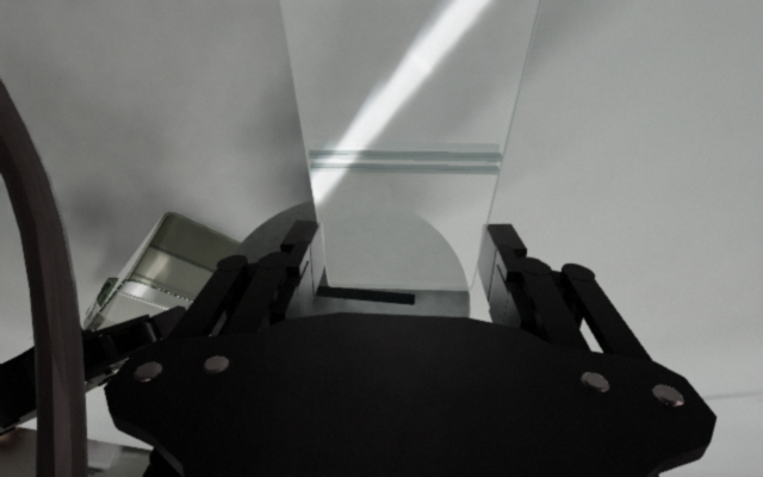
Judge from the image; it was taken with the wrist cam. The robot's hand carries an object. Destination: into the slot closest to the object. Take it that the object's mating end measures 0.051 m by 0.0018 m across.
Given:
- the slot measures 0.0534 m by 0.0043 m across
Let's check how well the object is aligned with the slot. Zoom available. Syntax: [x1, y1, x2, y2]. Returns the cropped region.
[140, 0, 610, 470]
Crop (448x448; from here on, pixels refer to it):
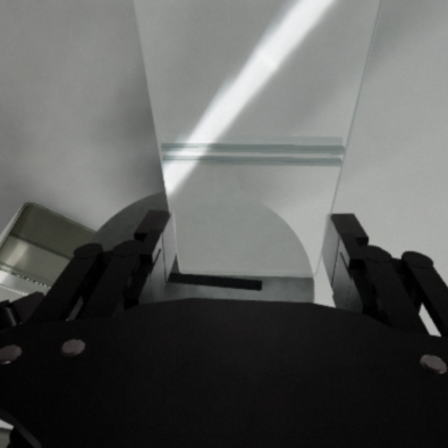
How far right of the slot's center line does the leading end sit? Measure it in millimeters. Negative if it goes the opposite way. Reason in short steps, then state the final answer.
Leading end at [247, 274], slot at [191, 279]
Gap along the axis ≈ 2.5 mm
Pushed straight in, it lands at [247, 277]
Its miss has a component of 55.9 px right
Scale that way ≈ 2.64 px/mm
Offset = 55.9 / 2.64 = 21.2 mm
Answer: 21.2
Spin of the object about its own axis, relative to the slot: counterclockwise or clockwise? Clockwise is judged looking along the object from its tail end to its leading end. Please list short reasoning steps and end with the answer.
Across its leading end, its midline runs from [180, 272] to [315, 276]
Matched to the slot, that would run from [181, 268] to [315, 279]
So it's rolled about 4° counterclockwise
Answer: Counterclockwise
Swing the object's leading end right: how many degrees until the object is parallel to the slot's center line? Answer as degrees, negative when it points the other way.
1
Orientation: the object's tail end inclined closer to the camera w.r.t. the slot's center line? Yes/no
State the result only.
No
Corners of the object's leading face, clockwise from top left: [181, 270], [315, 274], [315, 278], [180, 274]
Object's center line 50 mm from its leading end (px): [251, 165]
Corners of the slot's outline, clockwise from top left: [124, 268], [262, 280], [261, 291], [121, 278]
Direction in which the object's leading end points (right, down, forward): [0.01, 0.70, 0.72]
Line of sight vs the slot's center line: 28 deg
